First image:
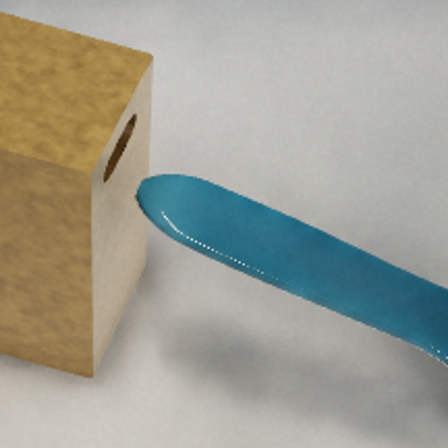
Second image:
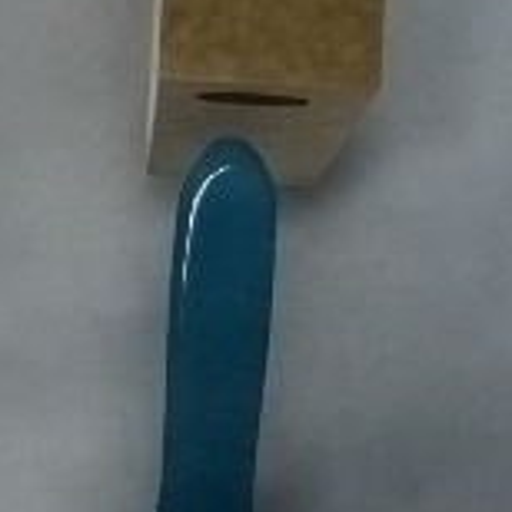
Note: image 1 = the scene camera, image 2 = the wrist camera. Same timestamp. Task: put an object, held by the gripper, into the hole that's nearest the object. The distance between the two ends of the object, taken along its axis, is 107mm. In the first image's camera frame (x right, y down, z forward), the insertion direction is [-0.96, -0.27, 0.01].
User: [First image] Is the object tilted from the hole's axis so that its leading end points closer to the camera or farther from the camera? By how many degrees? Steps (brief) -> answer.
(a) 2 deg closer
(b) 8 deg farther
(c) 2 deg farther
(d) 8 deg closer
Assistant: If it were straight, the object would be seen about 78° from end-on
It's seen about 86° from end-on
Its tail end leans 86 - 78 = 8° farther from the camera, so its leading end points closer to the camera
So: d

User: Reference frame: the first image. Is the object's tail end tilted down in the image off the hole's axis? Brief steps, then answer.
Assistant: Leading end at (138, 187)
30 mm back along its center line: (328, 269)
If it were straight, that would be at (337, 243)
The difference has a component of 28.6 px down in the image
At about 6.84 px/mm, that's 28.6 / 6.84 = 4.2 mm
Its tail end leans asin(4.2 / 30) = 8° that way, so its leading end points up in the image
So: Yes

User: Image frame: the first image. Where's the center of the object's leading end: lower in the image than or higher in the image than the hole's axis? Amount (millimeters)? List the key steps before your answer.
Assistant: Leading end at (138, 187), hole at (120, 147)
Gap along the axis ≈ 3.6 mm
Pushed straight in, it lands at (115, 181)
Its miss has a component of 34.2 px down in the image
Scale that way ≈ 6.97 px/mm
Offset = 34.2 / 6.97 = 4.9 mm
So: Lower, 4.9 mm

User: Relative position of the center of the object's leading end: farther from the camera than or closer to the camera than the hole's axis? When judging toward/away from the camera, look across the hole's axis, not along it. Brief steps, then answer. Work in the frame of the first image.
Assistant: The first image: leading end at (138, 187), hole at (120, 147)
The second image: leading end at (231, 138), hole at (253, 99)
Let g be the gap along the axis, d the offset away from the first image's camera, and s the offset downward in the first image
s ≈ 4.9 mm
In the first image it looks 4.0 mm out along the axis: 0.97 g + 0.23 d = 4.0
In the second image it looks -2.5 mm across the axis (right is positive): 0.62 d - 0.79 s = -2.5
Solving: g = 3.6 mm, d = 2.2 mm
So: Farther
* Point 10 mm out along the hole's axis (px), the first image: (187, 165)
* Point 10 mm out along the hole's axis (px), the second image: (249, 179)
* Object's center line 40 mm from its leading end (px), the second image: (212, 448)
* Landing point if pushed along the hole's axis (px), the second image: (233, 110)
